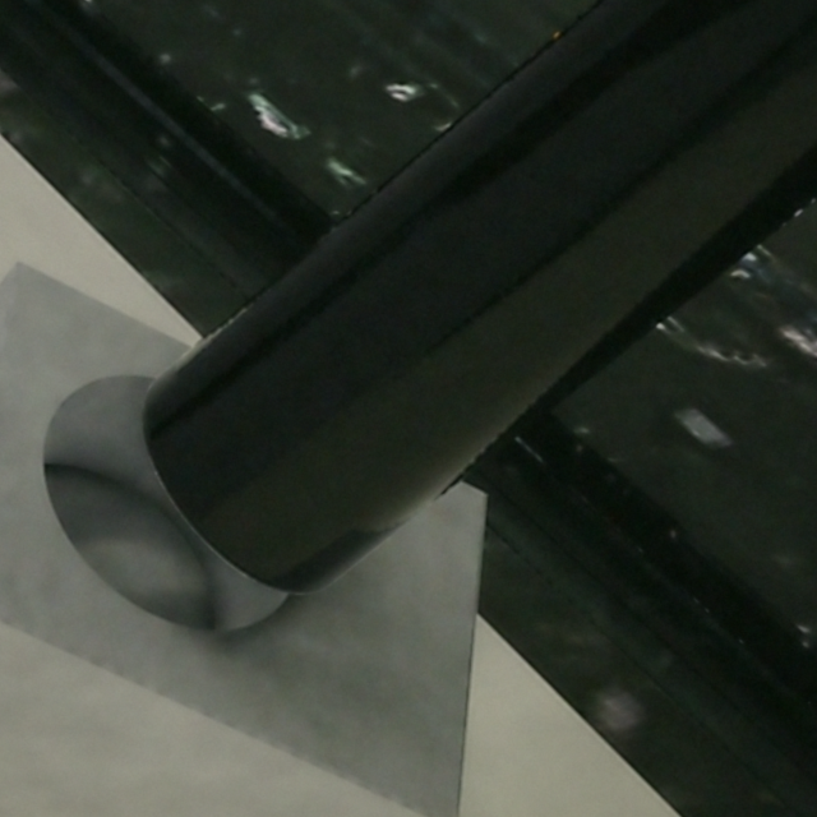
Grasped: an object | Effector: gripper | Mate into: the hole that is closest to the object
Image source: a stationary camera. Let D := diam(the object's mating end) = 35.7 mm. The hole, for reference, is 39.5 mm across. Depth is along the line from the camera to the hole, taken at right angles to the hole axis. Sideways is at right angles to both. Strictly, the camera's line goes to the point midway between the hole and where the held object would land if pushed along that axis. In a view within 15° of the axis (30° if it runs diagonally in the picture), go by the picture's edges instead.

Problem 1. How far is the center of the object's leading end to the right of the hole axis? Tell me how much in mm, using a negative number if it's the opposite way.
4.6
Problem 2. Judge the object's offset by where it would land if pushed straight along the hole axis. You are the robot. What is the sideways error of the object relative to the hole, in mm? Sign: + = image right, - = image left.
+4.6 mm
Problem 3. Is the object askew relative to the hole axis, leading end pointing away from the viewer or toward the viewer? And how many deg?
Toward, 15 deg
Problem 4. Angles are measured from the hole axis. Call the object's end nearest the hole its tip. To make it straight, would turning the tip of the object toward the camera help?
No
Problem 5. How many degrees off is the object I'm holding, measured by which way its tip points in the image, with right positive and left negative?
-5°
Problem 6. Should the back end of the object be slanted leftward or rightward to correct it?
It should be slanted leftward.
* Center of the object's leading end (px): (234, 488)
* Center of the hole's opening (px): (174, 500)
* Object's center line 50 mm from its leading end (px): (507, 263)
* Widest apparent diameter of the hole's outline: 297 px
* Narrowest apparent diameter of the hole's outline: 207 px
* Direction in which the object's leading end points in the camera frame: [-0.68, 0.58, 0.44]
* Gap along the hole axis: 6.5 mm
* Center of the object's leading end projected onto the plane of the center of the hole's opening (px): (209, 513)
